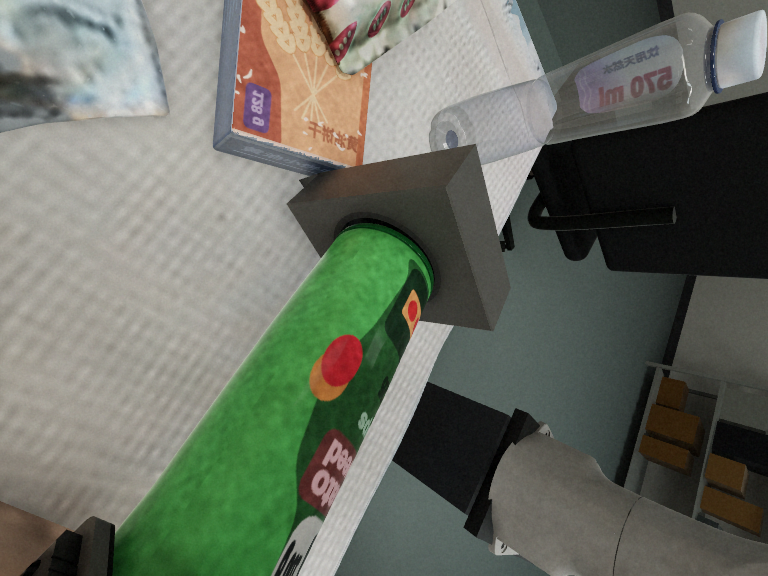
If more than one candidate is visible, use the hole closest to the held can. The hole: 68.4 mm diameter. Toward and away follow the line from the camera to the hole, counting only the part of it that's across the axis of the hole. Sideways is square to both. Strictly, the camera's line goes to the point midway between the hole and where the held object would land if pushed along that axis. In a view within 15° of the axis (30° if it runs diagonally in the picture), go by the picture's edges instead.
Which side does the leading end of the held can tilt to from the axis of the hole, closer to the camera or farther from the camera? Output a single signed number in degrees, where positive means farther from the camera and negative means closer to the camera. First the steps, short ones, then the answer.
Leading end at [383, 267]
50 mm back along its center line: [345, 329]
If it were straight, that would be at [339, 328]
The difference has a component of 2.4 px closer to the camera
At about 0.76 px/mm, that's 2.4 / 0.76 = 3.2 mm
Its back end leans asin(3.2 / 50) = 4° that way, so its leading end points farther from the camera
So: +4

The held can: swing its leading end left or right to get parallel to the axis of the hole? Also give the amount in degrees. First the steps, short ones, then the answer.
Leading end at [383, 267]
50 mm back along its center line: [345, 329]
If it were straight, that would be at [339, 328]
The difference has a component of 5.0 px right
At about 1.86 px/mm, that's 5.0 / 1.86 = 2.7 mm
Its back end leans asin(2.7 / 50) = 3° that way, so its leading end points left
So: 3° right

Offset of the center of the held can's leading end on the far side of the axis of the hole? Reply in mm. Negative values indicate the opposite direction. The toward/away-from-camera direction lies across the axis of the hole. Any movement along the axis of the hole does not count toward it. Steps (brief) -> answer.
Leading end at [383, 267], hole at [384, 263]
Gap along the axis ≈ 4.3 mm
Pushed straight in, it lands at [386, 262]
Its miss has a component of 1.3 px closer to the camera
Scale that way ≈ 0.95 px/mm
Offset = 1.3 / 0.95 = 1.4 mm
So: -1.4

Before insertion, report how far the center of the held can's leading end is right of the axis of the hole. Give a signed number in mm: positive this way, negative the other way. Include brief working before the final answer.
Leading end at [383, 267], hole at [384, 263]
Gap along the axis ≈ 4.3 mm
Pushed straight in, it lands at [386, 262]
Its miss has a component of 1.1 px right
Scale that way ≈ 1.6 px/mm
Offset = 1.1 / 1.6 = 0.7 mm
So: +0.7

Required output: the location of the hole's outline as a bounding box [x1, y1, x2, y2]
[338, 217, 434, 301]

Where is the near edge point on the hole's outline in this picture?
[406, 232]

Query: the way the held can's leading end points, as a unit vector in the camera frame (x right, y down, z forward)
[0.40, -0.70, 0.60]

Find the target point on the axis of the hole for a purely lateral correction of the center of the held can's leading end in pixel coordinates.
[381, 267]

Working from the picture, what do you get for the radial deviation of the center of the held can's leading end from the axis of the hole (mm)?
1.5
